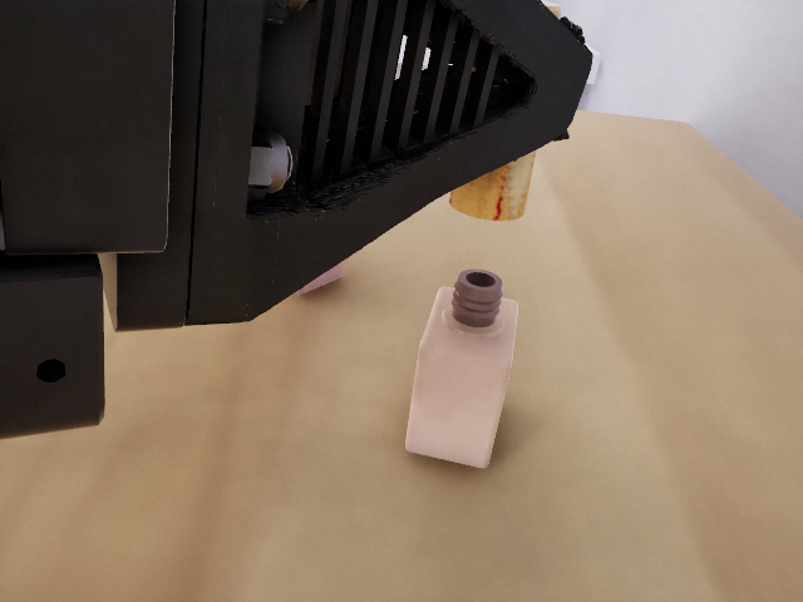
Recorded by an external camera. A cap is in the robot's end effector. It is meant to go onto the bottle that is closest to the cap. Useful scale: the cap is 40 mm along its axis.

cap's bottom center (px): (486, 205)
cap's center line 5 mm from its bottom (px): (490, 183)
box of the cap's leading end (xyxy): [449, 191, 524, 220]
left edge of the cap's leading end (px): (449, 199)
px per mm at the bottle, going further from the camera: 2.1
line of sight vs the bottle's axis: 62°
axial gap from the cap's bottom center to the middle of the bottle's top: 18.2 mm
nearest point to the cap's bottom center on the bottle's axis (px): (494, 204)
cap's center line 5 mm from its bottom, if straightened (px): (490, 183)
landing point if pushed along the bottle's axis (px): (473, 280)
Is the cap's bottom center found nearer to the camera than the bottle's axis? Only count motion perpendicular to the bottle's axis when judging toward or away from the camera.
yes
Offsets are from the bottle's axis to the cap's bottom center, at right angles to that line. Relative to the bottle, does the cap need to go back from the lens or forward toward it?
Back from the lens, 1.3 mm.
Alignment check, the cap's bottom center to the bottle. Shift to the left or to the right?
right
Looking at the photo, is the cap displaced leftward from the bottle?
Yes
